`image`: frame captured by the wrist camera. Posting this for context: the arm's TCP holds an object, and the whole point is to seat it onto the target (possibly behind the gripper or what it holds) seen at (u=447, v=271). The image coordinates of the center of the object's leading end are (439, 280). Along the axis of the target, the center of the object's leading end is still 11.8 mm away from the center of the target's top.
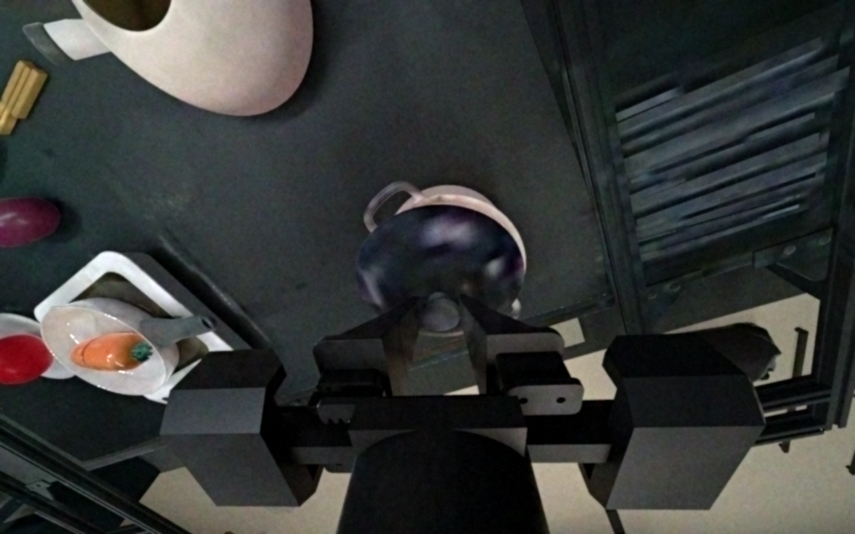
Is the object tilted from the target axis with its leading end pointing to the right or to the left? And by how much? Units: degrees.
left, 2°
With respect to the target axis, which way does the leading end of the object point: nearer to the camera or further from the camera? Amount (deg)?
nearer, 10°
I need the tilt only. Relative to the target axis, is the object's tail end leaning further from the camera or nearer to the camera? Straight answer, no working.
further
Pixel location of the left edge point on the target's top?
(371, 270)
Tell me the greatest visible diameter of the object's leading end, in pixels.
167 px
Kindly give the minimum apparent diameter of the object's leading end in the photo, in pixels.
129 px
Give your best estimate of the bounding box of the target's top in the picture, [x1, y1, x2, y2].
[371, 194, 525, 331]
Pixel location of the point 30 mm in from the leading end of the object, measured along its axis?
(439, 312)
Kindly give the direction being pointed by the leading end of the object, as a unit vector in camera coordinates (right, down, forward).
[0.02, -0.61, 0.80]
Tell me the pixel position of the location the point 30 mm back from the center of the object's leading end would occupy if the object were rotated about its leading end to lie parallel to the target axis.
(438, 305)
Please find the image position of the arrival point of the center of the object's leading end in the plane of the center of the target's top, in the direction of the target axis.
(439, 272)
